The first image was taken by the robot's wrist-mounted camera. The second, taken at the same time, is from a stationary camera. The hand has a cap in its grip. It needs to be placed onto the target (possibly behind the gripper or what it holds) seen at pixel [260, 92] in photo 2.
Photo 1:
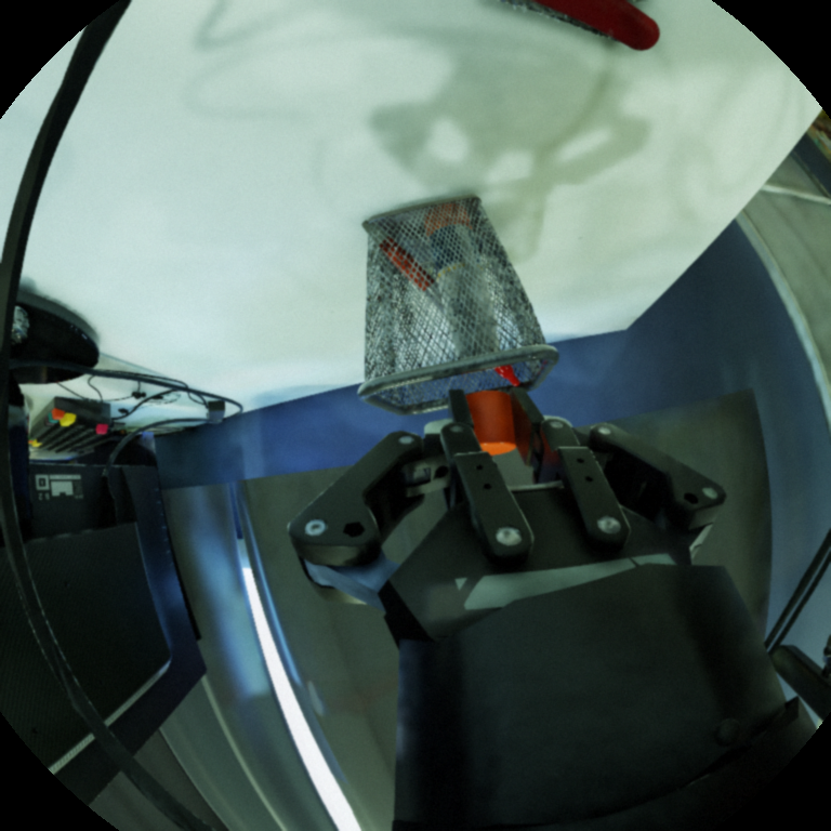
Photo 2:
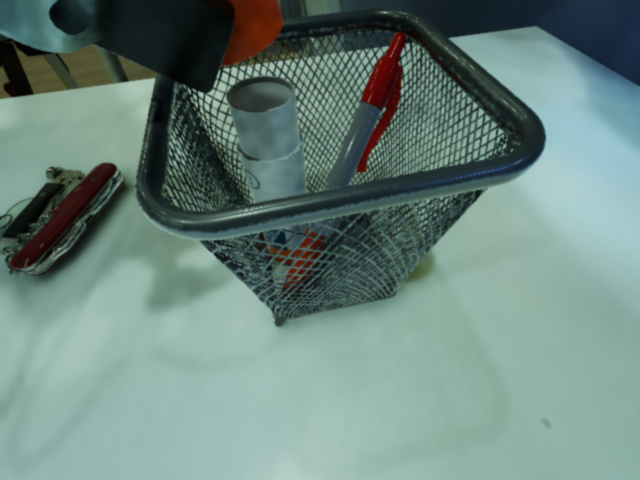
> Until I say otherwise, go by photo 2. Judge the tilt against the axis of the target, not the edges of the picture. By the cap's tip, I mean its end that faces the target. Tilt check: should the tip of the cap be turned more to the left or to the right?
left
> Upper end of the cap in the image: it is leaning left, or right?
left
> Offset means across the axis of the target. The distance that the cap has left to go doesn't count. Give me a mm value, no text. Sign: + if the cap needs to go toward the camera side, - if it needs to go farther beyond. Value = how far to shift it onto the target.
-2.1
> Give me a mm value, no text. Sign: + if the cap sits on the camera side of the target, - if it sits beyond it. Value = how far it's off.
2.1
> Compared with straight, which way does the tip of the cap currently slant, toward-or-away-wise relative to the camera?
Away from the camera
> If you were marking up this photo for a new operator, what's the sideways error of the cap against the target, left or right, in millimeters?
Left, 3.2 mm
